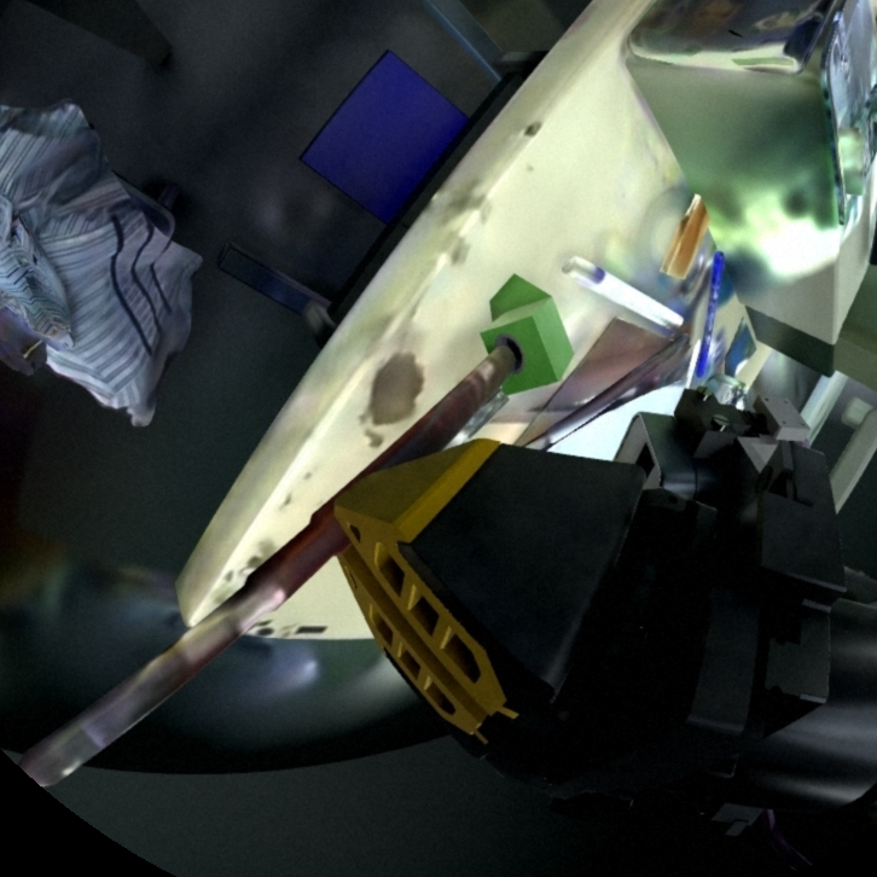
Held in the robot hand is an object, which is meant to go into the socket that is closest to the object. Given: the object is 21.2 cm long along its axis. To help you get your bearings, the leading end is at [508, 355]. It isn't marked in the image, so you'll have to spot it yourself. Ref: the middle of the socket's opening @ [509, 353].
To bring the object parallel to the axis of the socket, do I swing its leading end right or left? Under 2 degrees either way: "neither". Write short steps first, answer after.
Leading end at [508, 355]
50 mm back along its center line: [451, 413]
If it were straight, that would be at [461, 406]
The difference has a component of 10.2 px left
At about 2.78 px/mm, that's 10.2 / 2.78 = 3.7 mm
Its back end leans asin(3.7 / 50) = 4° that way, so its leading end points right
Answer: left
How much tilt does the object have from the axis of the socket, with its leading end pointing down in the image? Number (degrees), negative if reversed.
-4
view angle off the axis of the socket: 27 degrees
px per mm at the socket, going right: 2.2
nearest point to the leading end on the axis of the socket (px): [507, 355]
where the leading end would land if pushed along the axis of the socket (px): [510, 354]
